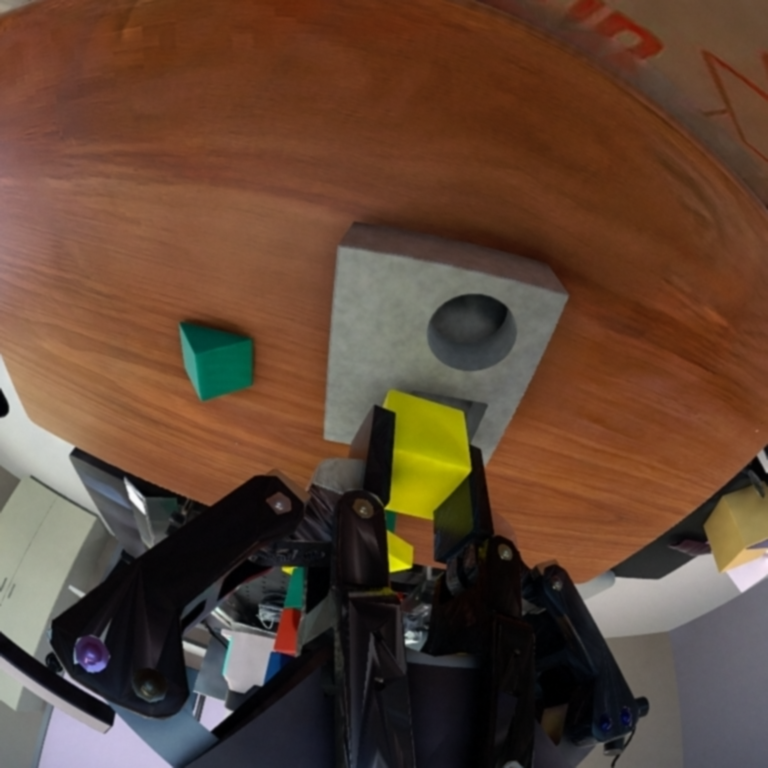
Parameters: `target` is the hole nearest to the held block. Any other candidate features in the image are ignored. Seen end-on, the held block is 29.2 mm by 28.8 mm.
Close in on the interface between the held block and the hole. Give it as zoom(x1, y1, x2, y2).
zoom(300, 310, 570, 580)
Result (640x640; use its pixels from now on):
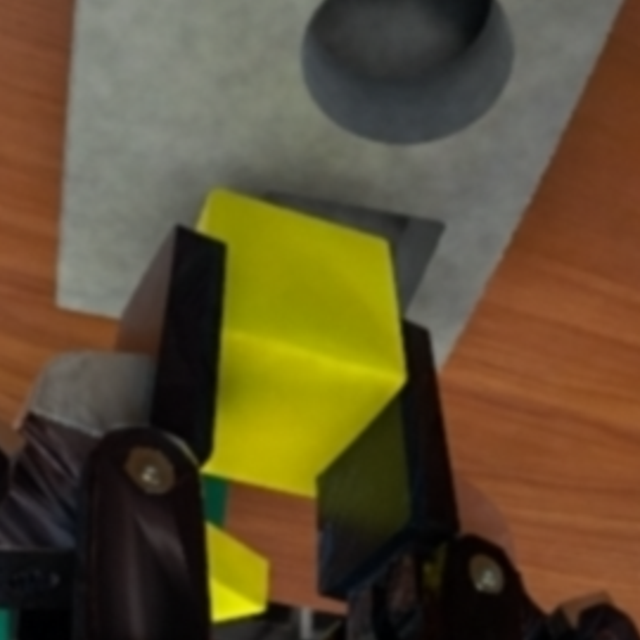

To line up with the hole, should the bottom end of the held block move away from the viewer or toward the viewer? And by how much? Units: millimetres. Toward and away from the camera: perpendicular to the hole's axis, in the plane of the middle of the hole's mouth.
away, 4.5 mm

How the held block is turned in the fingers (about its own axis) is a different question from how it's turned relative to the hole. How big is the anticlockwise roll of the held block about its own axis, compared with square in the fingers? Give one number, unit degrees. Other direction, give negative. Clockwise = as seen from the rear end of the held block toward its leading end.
8.4

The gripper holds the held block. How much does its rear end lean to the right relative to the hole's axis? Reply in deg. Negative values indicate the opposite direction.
1.7

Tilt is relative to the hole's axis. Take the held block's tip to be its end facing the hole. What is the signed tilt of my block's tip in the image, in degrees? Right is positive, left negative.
-1.7°

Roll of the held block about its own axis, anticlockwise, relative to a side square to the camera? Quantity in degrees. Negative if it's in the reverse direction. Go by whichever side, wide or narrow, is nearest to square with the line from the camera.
-19.2

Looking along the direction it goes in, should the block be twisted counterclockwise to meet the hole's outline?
Yes.

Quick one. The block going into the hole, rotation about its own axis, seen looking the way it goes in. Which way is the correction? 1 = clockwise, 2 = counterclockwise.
2

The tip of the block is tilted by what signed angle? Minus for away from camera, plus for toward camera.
-5.8°
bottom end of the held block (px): (269, 280)
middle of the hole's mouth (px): (333, 272)
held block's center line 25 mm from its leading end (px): (265, 397)
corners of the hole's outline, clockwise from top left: (264, 189), (447, 222), (392, 342), (230, 315)
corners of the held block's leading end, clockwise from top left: (212, 182), (390, 237), (318, 362), (158, 317)
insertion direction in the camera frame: [0.10, -0.64, 0.76]
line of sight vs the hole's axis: 45.7 degrees
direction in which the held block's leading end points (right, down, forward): [0.08, -0.55, 0.83]

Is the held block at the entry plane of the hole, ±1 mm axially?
no
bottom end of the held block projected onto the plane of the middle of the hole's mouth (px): (271, 251)
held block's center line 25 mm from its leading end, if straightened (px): (260, 408)
